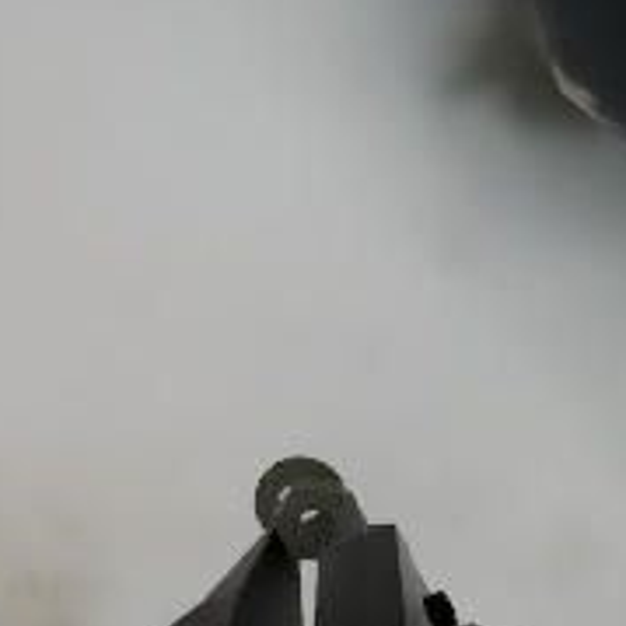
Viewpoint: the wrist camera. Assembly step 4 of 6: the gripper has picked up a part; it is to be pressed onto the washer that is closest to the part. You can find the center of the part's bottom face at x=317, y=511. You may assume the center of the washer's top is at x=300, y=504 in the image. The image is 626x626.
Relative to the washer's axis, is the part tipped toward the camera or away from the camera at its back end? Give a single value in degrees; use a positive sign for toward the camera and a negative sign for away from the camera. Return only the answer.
-6
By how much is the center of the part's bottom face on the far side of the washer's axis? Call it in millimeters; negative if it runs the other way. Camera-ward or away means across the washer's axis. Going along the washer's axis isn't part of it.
0.1
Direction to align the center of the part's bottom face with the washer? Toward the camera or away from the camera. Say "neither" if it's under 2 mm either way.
neither
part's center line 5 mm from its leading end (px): x=316, y=524
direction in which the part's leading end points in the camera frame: [-0.03, -0.38, 0.92]
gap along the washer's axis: 3.0 mm
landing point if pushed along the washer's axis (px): x=317, y=505
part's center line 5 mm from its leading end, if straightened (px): x=316, y=522
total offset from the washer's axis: 3.2 mm
